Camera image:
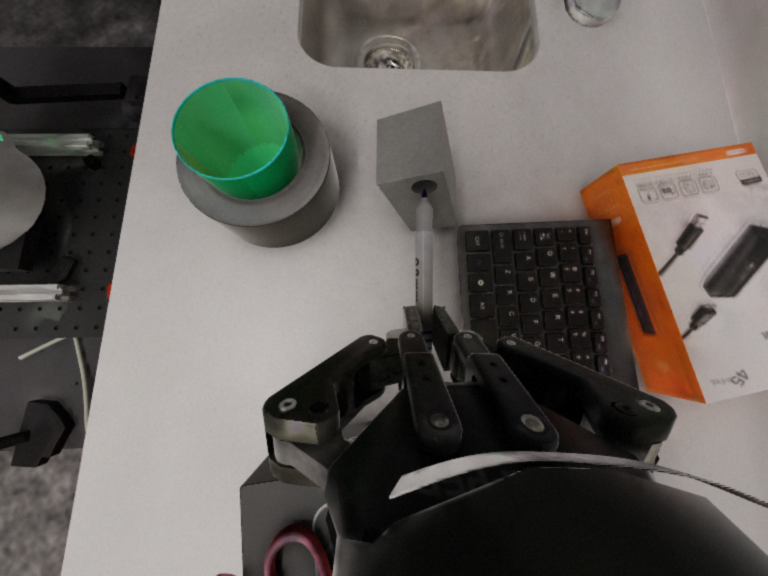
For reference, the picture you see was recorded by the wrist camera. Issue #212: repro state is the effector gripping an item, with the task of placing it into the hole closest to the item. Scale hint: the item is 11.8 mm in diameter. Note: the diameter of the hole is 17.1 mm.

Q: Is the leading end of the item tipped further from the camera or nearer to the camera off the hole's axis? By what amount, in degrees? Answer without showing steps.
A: 7 degrees nearer
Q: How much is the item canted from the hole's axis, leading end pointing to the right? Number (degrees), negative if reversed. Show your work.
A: Leading end at x=424, y=188
50 mm back along its center line: x=424, y=263
If it were straight, that would be at x=425, y=261
The difference has a component of 1.8 px to the left
At about 1.58 px/mm, that's 1.8 / 1.58 = 1.1 mm
Its back end leans asin(1.1 / 50) = 1° that way, so its leading end points to the right
So: 1
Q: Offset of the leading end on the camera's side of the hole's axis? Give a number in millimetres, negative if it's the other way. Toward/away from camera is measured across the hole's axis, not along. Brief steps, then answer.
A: Leading end at x=424, y=188, hole at x=424, y=187
Gap along the axis ≈ 1.0 mm
Pushed straight in, it lands at x=424, y=187
Its miss has a component of 0.2 px nearer to the camera
Scale that way ≈ 0.81 px/mm
Offset = 0.2 / 0.81 = 0.2 mm
So: 0.2
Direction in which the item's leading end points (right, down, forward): [0.01, -1.00, 0.05]
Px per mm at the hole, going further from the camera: 0.8
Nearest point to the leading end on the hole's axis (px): x=424, y=188
